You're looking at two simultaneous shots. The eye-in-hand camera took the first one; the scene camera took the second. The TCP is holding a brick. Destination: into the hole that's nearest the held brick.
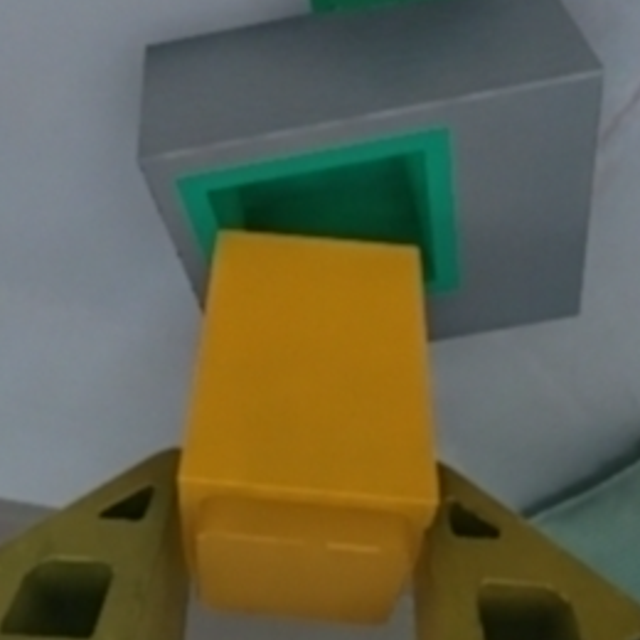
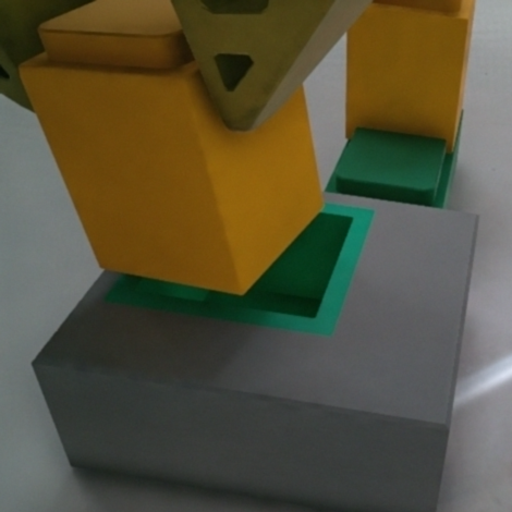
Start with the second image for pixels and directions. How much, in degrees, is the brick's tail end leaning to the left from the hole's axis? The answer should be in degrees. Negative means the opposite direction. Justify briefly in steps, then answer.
Leading end at (217, 236)
30 mm back along its center line: (174, 87)
If it were straight, that would be at (198, 91)
The difference has a component of 24.2 px to the left
At about 6.09 px/mm, that's 24.2 / 6.09 = 4.0 mm
Its tail end leans asin(4.0 / 30) = 8° that way, so its leading end points to the right
Final answer: 8
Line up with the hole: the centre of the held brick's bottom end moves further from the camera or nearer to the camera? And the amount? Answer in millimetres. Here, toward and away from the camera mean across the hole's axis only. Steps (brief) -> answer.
The second image: leading end at (217, 236), hole at (253, 250)
The first image: leading end at (311, 297), hole at (329, 239)
Let g be the gap along the axis, d the offset away from the second image's camera, and s the offset to the right in the second image
s ≈ -6.8 mm
In the second image it looks 3.3 mm out along the axis: 0.81 g + 0.59 d + 0.02 s = 3.3
In the first image it looks 9.1 mm out along the axis: 0.79 g - 0.56 d - 0.25 s = 9.1
Solving: g = 6.8 mm, d = -3.6 mm
Final answer: Further, 3.6 mm
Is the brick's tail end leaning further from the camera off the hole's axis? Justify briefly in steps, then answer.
If it were straight, the brick would be seen about 55° from end-on
It's seen about 61° from end-on
Its tail end leans 61 - 55 = 6° further from the camera, so its leading end points nearer to the camera
Final answer: Yes
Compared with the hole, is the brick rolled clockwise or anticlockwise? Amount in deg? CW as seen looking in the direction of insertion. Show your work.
Across its leading end, its midline runs from (151, 225) to (287, 247)
Matched to the hole, that would run from (142, 234) to (294, 237)
So it's rolled about 13° clockwise
Final answer: Clockwise, 13°
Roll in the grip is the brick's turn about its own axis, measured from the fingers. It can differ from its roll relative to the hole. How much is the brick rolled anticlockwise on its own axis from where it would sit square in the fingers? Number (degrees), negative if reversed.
-5
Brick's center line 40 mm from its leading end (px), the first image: (299, 556)
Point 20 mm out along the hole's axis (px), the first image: (347, 342)
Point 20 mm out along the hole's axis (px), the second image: (245, 166)
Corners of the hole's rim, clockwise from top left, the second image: (201, 194), (354, 217), (315, 318), (133, 290)
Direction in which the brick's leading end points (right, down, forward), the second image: [0.07, 0.78, 0.62]
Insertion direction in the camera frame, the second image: [-0.08, 0.75, 0.65]
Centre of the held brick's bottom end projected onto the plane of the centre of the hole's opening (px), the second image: (220, 263)
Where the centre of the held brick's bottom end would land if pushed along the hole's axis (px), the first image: (307, 264)
